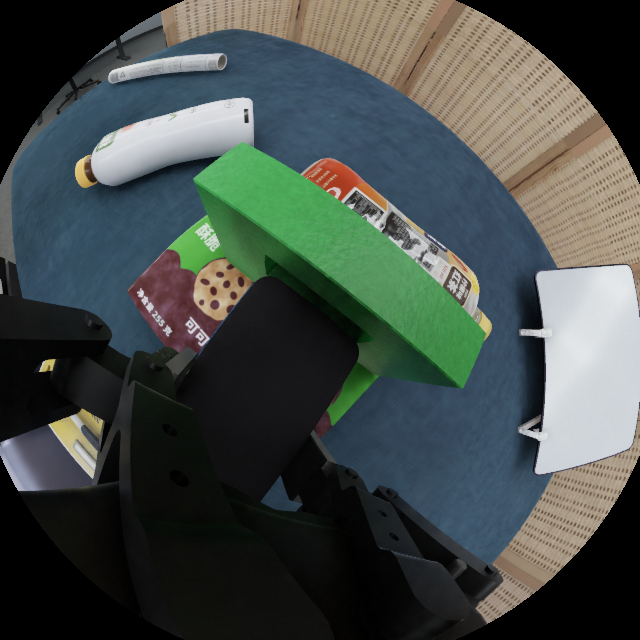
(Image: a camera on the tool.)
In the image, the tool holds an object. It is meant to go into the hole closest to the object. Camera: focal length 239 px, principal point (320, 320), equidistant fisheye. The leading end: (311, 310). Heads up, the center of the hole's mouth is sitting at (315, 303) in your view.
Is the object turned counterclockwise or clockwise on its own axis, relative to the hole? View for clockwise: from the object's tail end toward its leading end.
Clockwise
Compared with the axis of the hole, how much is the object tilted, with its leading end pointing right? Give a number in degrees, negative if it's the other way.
-2
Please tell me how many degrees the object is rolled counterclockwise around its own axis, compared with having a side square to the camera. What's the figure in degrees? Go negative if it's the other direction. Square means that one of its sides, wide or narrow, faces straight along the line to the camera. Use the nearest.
-15
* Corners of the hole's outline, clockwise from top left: (264, 253), (376, 340), (355, 343), (265, 274)
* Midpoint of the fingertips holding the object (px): (238, 409)
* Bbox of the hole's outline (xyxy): [264, 253, 376, 343]
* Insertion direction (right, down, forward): [0.58, -0.78, 0.23]
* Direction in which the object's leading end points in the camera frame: [0.55, -0.80, 0.24]
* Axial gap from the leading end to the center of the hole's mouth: 2.4 mm
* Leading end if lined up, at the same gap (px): (311, 307)
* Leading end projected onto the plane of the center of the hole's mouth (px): (314, 305)
